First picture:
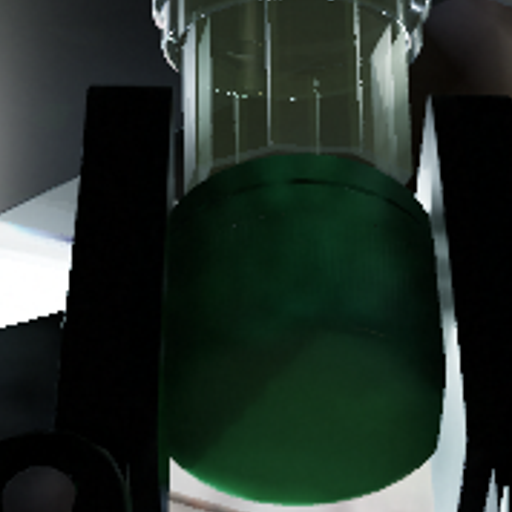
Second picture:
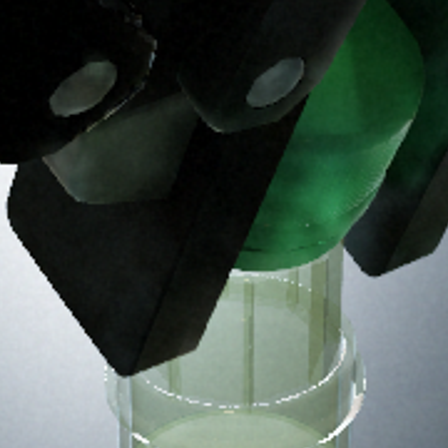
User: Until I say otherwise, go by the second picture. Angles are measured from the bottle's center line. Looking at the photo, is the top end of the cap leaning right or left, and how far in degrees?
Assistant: Right, 17°
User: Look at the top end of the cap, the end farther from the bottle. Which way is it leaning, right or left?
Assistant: Right
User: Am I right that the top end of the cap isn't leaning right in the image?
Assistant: No
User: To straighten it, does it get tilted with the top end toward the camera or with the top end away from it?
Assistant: Top away
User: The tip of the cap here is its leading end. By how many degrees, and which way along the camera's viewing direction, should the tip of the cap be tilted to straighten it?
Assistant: 21° toward the camera
